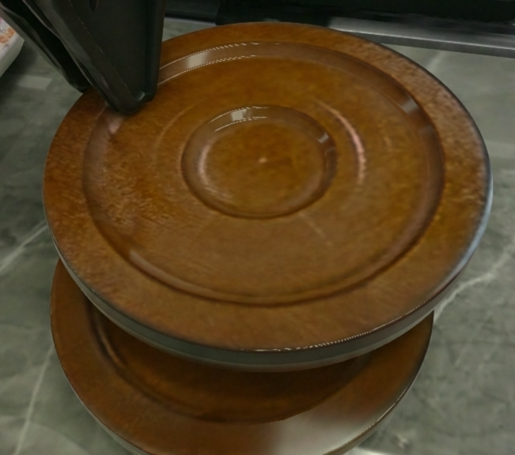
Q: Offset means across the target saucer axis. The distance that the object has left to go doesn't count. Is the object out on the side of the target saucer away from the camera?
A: Yes
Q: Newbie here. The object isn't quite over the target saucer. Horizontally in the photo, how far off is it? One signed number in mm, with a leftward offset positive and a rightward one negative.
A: -7.2 mm
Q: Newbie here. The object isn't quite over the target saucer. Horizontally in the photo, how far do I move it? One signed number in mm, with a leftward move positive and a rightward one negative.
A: +7.2 mm
